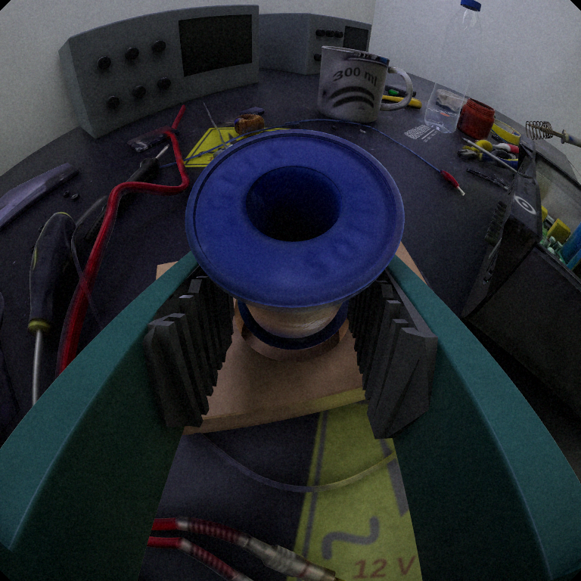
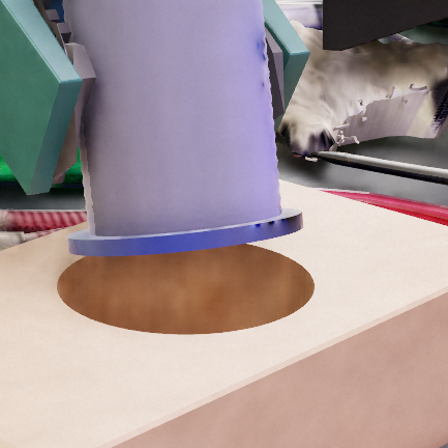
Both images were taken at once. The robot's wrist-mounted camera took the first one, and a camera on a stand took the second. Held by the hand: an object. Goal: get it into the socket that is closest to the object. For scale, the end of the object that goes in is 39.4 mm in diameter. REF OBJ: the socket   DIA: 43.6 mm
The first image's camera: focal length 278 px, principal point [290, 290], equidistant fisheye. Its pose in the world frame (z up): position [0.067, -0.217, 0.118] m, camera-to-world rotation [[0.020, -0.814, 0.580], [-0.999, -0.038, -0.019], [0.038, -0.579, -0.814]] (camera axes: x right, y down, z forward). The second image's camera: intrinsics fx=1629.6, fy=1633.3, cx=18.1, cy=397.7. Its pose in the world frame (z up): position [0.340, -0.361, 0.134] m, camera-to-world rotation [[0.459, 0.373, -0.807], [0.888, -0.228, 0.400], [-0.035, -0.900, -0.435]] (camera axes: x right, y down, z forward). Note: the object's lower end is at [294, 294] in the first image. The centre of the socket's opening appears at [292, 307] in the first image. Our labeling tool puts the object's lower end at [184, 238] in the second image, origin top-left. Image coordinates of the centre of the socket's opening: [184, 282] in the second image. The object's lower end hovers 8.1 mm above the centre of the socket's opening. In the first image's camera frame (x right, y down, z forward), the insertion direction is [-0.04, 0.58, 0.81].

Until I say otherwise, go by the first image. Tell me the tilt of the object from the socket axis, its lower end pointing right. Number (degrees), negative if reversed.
+2
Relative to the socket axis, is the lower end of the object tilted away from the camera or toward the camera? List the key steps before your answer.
Lower end at [294, 294]
50 mm back along its center line: [293, 204]
If it were straight, that would be at [305, 163]
The difference has a component of 34.5 px toward the camera
At about 2.59 px/mm, that's 34.5 / 2.59 = 13.3 mm
Its upper end leans asin(13.3 / 50) = 15° that way, so its lower end points away from the camera
Answer: Away
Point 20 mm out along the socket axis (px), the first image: [295, 273]
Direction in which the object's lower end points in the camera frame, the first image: [0.02, 0.34, 0.94]
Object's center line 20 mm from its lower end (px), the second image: [173, 117]
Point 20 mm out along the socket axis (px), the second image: [185, 169]
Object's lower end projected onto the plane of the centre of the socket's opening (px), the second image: [184, 283]
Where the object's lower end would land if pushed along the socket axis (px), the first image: [293, 306]
